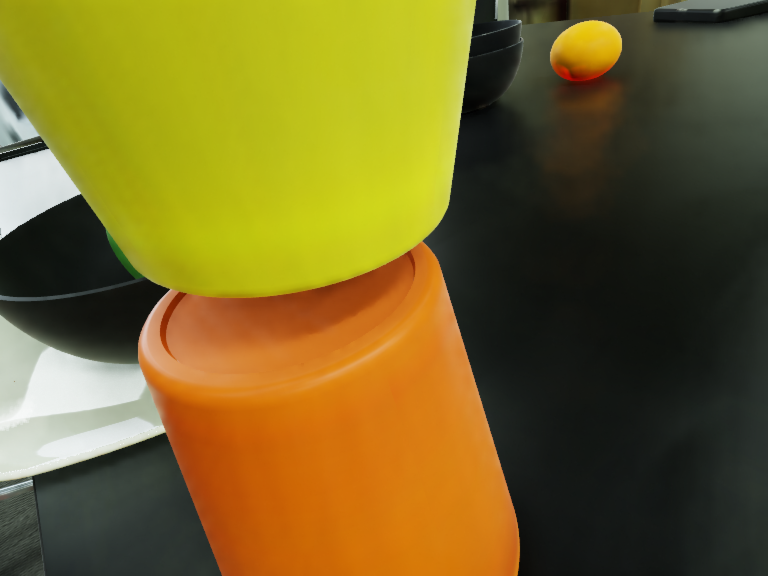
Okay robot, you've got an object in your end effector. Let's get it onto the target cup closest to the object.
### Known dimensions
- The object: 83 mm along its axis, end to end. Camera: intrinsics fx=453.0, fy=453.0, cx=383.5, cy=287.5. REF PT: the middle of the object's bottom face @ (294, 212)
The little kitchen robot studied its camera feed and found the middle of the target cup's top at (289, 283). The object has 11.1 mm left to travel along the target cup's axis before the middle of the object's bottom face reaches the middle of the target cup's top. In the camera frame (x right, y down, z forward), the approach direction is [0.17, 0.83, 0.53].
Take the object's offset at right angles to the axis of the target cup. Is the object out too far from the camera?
Yes
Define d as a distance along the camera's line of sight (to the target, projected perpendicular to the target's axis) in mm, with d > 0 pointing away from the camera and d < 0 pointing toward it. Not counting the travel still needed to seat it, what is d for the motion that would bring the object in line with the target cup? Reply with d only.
-4.4
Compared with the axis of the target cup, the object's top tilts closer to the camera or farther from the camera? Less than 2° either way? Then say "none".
Closer
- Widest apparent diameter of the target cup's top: 316 px
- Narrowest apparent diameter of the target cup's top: 152 px
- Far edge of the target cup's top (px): (275, 229)
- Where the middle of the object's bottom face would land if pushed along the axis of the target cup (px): (310, 265)
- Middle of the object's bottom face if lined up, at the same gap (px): (271, 229)
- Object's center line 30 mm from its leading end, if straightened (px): (236, 21)
